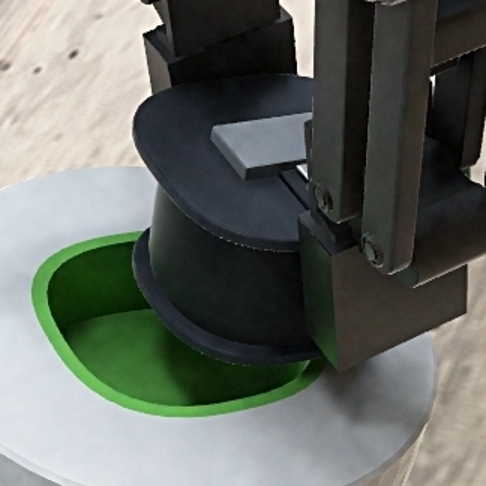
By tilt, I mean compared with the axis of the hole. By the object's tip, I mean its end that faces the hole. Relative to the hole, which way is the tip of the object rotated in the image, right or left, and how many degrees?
Right, 2 degrees

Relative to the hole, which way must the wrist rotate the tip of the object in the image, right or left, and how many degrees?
Left, 2 degrees

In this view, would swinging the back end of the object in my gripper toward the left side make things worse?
Yes

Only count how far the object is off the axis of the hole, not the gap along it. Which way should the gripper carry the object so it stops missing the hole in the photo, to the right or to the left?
It should carry it to the left.

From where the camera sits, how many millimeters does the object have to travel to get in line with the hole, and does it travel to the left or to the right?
8.7 mm, to the left

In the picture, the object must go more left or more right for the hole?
More left

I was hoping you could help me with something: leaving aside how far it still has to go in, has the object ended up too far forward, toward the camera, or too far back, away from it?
back
